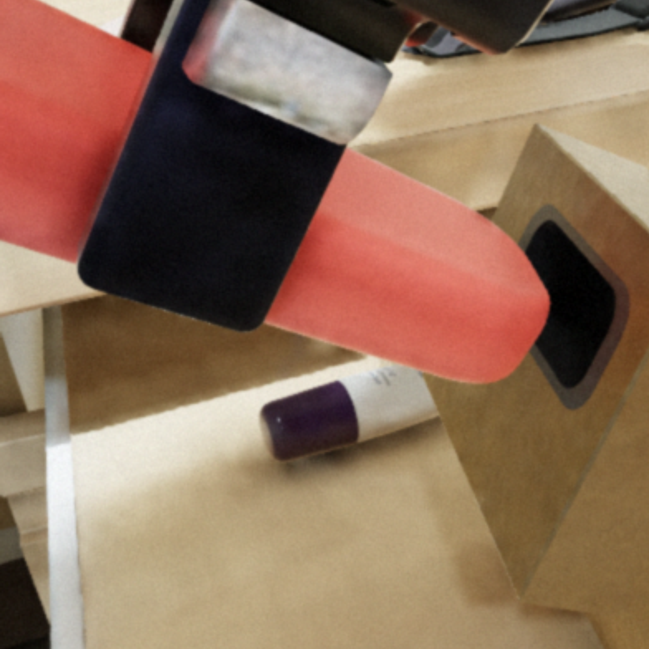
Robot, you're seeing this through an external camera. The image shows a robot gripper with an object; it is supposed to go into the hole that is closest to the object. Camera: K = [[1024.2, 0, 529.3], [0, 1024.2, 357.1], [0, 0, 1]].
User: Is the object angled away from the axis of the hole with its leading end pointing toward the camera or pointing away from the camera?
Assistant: away
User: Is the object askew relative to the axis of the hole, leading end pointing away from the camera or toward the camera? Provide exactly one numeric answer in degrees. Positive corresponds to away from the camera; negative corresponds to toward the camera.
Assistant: 5
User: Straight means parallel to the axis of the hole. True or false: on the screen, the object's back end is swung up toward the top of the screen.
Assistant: True
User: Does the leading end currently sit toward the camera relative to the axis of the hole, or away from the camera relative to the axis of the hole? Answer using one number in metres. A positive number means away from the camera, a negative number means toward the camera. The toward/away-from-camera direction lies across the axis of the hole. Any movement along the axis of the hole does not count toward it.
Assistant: -0.0021
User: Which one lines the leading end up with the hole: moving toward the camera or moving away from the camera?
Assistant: away
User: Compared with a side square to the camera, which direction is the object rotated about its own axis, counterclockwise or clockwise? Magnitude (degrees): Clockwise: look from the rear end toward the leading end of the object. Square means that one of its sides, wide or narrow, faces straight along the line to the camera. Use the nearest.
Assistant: 23° clockwise
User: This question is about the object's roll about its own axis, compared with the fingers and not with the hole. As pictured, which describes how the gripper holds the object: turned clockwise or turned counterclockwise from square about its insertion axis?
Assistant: It's held turned clockwise from square.
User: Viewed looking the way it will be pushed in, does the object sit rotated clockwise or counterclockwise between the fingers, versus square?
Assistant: clockwise
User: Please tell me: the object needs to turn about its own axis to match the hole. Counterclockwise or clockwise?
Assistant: counterclockwise
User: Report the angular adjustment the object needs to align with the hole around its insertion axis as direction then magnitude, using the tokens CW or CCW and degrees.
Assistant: CCW 6
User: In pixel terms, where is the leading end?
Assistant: [520, 311]
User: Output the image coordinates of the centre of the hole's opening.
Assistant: [556, 297]
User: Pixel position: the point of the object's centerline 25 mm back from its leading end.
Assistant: [385, 257]
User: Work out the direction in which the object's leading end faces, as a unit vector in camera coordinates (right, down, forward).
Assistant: [0.80, 0.30, 0.52]
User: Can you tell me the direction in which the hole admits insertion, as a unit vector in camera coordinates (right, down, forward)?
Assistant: [0.86, 0.24, 0.44]
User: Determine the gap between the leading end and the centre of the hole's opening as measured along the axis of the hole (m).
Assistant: 0.0067
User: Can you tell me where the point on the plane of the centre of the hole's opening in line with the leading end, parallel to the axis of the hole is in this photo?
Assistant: [555, 321]
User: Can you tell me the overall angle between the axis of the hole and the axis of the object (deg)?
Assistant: 6
